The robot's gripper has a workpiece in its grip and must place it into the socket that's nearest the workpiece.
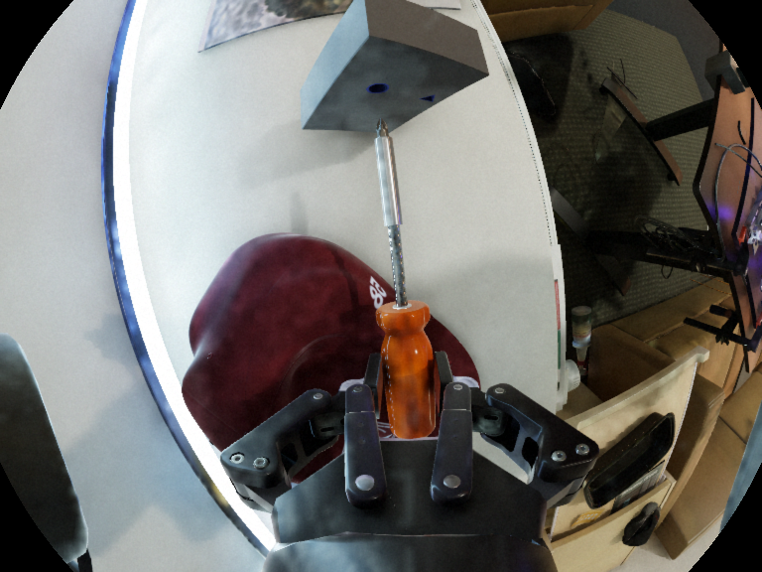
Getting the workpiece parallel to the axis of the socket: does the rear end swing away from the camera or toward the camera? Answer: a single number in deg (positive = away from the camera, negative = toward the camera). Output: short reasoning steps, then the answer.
If it were straight, the workpiece would be seen about 67° from end-on
It's seen about 68° from end-on
Its rear end leans 68 - 67 = 1° away from the camera, so its leading end points toward the camera
Answer: -1
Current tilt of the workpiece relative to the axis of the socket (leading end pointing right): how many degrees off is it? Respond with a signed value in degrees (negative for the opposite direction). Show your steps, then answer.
Leading end at [380, 118]
50 mm back along its center line: [391, 206]
If it were straight, that would be at [390, 206]
The difference has a component of 1.3 px right
At about 1.91 px/mm, that's 1.3 / 1.91 = 0.7 mm
Its rear end leans asin(0.7 / 50) = 1° that way, so its leading end points left
Answer: -1
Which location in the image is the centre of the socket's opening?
[378, 88]
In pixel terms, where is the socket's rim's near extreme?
[377, 84]
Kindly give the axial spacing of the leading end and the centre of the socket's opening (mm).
18.3 mm
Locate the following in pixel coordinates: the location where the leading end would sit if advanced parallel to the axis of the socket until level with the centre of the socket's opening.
[377, 90]
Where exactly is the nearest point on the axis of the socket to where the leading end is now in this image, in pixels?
[381, 116]
